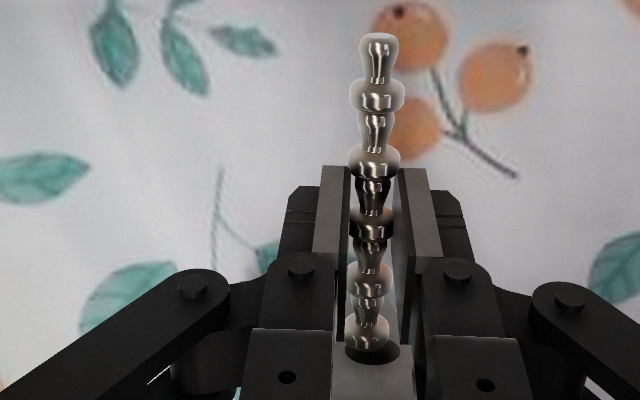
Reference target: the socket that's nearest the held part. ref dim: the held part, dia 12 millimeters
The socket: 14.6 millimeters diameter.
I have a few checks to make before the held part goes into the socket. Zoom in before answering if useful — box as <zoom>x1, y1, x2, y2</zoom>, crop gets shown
<zoom>250, 190, 460, 400</zoom>
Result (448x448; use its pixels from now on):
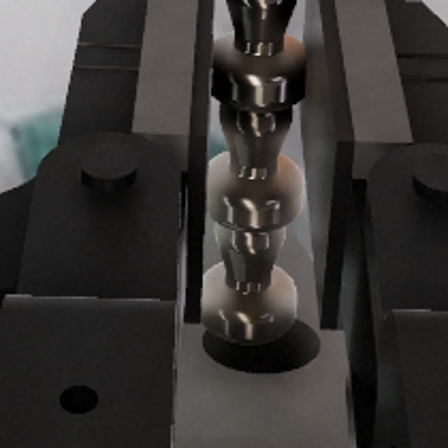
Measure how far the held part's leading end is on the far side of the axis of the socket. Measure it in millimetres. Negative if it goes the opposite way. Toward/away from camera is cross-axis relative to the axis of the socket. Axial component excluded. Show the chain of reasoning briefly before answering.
Leading end at (246, 320), socket at (261, 341)
Gap along the axis ≈ 3.9 mm
Pushed straight in, it lands at (245, 348)
Its miss has a component of 6.7 px closer to the camera
Scale that way ≈ 4.26 px/mm
Offset = 6.7 / 4.26 = 1.6 mm
Answer: -1.6
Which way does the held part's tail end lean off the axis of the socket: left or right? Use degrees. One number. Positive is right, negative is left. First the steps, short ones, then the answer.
Leading end at (246, 320)
30 mm back along its center line: (256, 103)
If it were straight, that would be at (249, 89)
The difference has a component of 6.6 px right
At about 8.82 px/mm, that's 6.6 / 8.82 = 0.7 mm
Its tail end leans asin(0.7 / 30) = 1° that way, so its leading end points left
Answer: 1
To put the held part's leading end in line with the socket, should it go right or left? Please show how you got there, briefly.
Leading end at (246, 320), socket at (261, 341)
Gap along the axis ≈ 3.9 mm
Pushed straight in, it lands at (245, 348)
Its miss has a component of 15.5 px left
Scale that way ≈ 8.18 px/mm
Offset = 15.5 / 8.18 = 1.9 mm
Answer: Right
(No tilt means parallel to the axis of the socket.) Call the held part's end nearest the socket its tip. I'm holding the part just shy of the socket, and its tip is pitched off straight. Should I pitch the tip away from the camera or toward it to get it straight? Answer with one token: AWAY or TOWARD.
TOWARD
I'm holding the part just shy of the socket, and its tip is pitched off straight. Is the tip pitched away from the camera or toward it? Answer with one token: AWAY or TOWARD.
AWAY
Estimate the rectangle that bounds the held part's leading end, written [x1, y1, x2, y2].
[196, 290, 295, 351]
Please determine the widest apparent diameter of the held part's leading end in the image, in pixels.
98
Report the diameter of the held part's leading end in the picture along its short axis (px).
60
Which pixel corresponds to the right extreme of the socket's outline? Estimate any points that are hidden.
(320, 343)
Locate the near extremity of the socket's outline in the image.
(260, 373)
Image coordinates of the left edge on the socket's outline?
(201, 339)
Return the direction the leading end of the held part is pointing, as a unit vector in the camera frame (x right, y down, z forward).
[-0.01, 0.90, 0.44]
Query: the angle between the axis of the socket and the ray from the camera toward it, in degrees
59
